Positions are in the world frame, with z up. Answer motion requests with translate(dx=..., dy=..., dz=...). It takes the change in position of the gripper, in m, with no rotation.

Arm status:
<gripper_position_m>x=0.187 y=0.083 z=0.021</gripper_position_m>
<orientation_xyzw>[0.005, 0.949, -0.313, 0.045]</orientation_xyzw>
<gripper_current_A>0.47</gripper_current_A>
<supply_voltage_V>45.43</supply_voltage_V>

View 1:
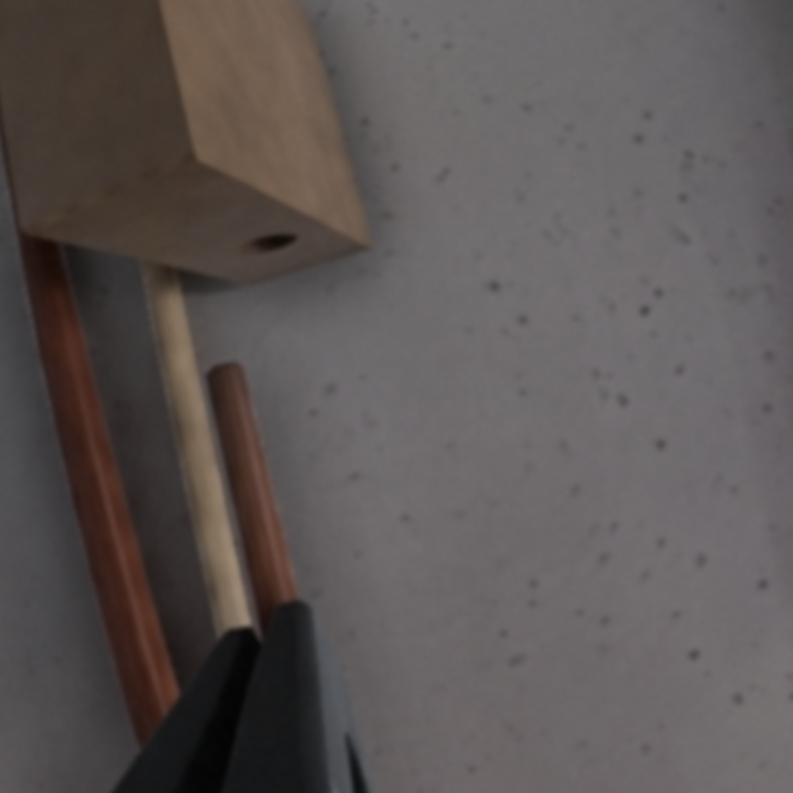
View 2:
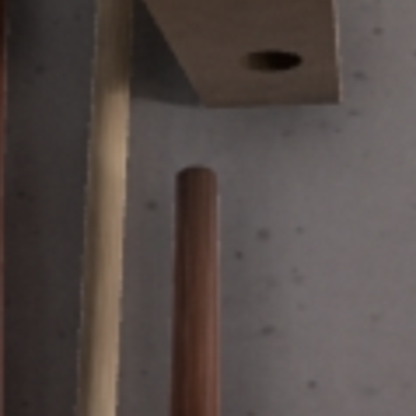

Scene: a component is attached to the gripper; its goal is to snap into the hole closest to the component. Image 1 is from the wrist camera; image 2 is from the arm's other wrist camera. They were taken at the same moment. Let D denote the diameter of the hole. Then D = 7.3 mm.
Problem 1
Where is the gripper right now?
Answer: x=0.187 y=0.083 z=0.021
